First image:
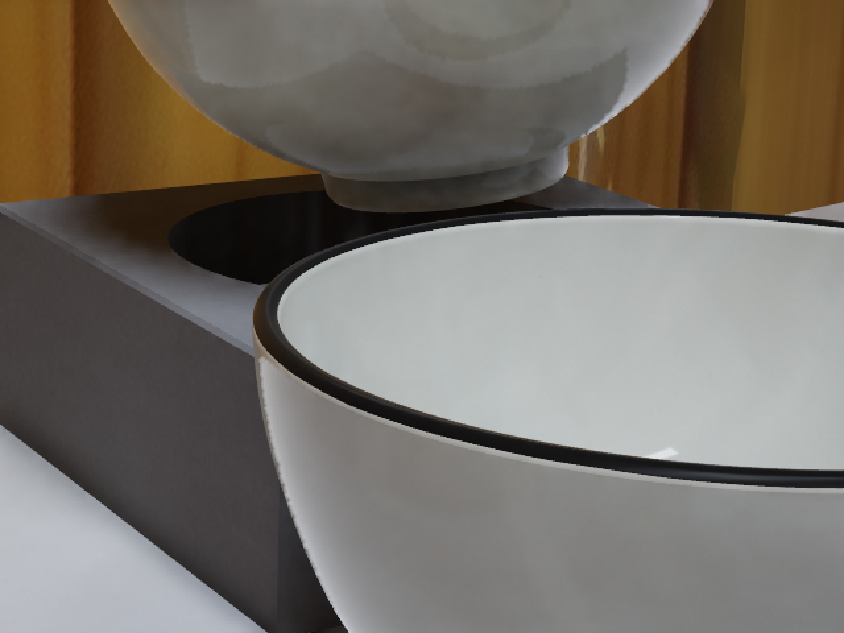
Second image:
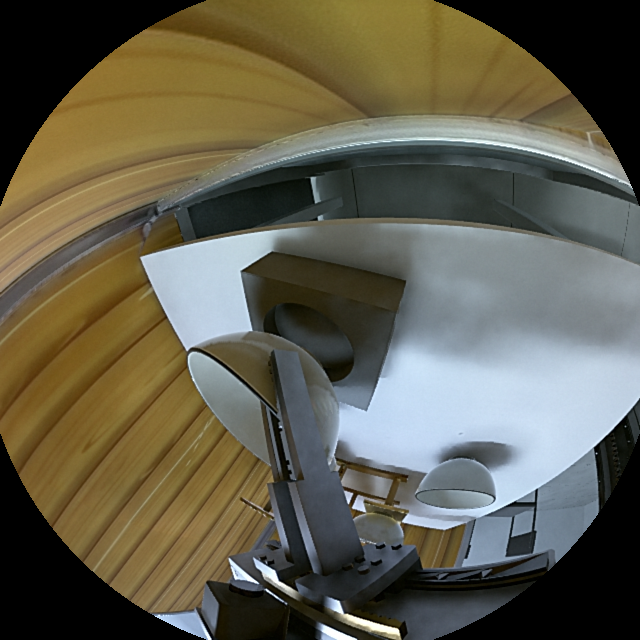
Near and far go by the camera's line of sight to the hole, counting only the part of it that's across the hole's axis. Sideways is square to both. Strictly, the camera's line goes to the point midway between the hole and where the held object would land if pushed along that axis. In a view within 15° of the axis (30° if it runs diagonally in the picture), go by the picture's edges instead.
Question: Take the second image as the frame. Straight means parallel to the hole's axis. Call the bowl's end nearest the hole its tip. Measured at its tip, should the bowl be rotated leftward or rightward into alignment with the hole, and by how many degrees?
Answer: Leftward, 8°

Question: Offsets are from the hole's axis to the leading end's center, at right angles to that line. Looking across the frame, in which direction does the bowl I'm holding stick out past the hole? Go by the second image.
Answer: To the right.

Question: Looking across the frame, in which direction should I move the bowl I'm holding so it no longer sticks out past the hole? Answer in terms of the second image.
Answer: To the left.

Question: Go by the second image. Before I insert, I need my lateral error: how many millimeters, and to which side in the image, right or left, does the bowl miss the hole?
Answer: 7.5 mm, right

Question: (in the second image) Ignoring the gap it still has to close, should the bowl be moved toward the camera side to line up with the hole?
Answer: Yes

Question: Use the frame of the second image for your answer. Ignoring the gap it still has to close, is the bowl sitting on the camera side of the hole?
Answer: No
